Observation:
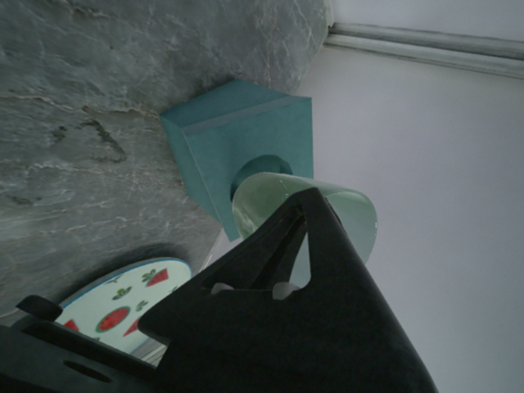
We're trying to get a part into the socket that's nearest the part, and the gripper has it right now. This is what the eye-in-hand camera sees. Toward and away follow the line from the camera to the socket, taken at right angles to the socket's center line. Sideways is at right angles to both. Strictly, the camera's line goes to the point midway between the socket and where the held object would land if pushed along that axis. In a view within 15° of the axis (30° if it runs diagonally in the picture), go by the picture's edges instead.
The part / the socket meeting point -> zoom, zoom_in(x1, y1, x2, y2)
zoom_in(190, 120, 350, 280)
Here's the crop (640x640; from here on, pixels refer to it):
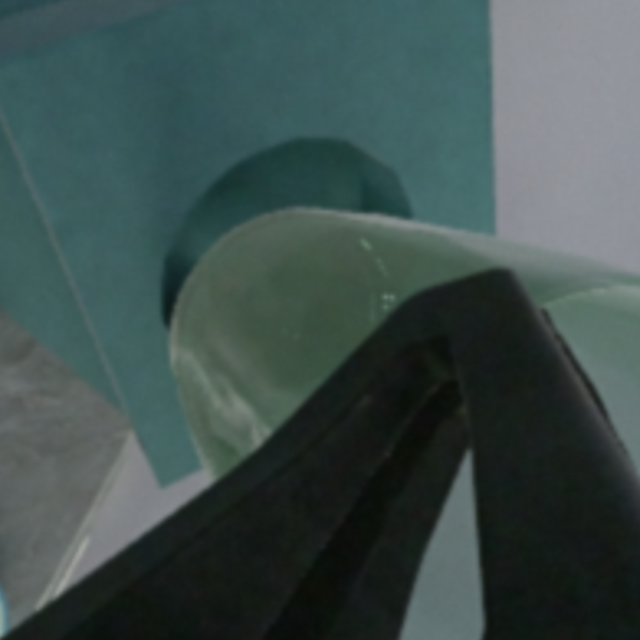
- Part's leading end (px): [285, 325]
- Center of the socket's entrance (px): [296, 274]
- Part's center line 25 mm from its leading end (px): [332, 366]
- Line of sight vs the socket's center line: 38°
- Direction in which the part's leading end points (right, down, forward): [-0.42, -0.33, 0.84]
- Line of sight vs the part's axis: 33°
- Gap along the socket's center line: 7.0 mm
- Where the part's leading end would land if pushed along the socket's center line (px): [273, 312]
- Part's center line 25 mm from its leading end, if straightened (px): [333, 380]
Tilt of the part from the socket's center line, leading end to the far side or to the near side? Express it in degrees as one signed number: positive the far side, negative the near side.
7
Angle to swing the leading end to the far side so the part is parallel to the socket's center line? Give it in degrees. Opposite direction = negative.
-7
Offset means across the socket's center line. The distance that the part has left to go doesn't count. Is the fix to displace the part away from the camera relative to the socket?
No
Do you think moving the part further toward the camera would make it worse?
No
